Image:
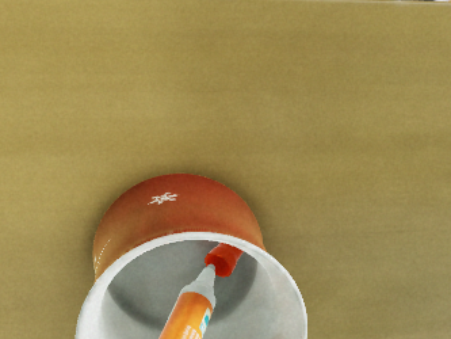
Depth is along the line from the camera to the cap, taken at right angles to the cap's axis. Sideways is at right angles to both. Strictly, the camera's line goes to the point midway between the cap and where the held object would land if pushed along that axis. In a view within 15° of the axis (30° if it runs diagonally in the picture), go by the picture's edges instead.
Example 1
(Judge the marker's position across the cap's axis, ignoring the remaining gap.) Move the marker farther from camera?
Yes
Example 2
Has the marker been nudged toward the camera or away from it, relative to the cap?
Toward it
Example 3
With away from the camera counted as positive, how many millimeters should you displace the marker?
3 mm
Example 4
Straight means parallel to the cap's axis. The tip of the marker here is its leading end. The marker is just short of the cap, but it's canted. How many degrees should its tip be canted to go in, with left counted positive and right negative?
-9°
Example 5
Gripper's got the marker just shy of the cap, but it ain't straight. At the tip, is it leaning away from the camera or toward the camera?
Away
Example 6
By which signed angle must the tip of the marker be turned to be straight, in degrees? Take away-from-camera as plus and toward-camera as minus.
-12°
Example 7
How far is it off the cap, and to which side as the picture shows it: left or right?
2 mm to the left
